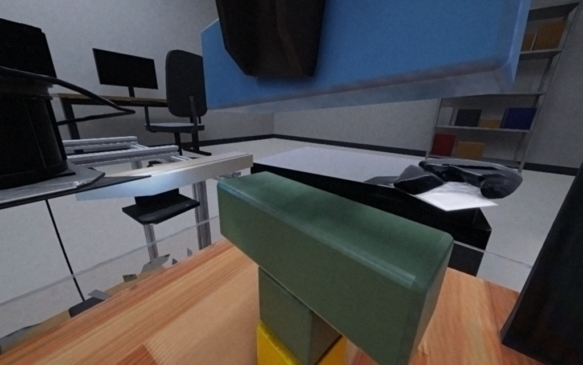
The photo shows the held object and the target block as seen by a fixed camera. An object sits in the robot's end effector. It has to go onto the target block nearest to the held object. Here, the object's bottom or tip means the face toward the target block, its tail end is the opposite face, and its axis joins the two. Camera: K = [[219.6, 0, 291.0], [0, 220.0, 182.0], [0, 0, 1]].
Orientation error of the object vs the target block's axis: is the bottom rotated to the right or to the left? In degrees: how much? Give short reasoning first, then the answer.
Bottom at (312, 104)
10 mm back along its center line: (313, 69)
If it were straight, that would be at (314, 69)
The difference has a component of 1.5 px to the left
At about 3.32 px/mm, that's 1.5 / 3.32 = 0.5 mm
Its tail end leans asin(0.5 / 10) = 3° that way, so its bottom points to the right
Final answer: 3 deg right

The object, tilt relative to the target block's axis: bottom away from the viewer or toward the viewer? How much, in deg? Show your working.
If it were straight, the object would be seen about 92° from end-on
It's seen about 96° from end-on
Its tail end leans 96 - 92 = 4° away from the viewer, so its bottom points toward the viewer
Final answer: 4 deg toward
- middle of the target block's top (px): (307, 200)
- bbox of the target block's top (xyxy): [214, 169, 456, 287]
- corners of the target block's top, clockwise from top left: (214, 180), (266, 169), (456, 232), (424, 287)
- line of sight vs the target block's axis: 67 deg
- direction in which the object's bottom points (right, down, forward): [0.00, 0.97, 0.23]
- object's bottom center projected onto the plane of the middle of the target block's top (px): (306, 202)
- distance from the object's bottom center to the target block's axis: 2.1 mm
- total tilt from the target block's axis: 5 deg
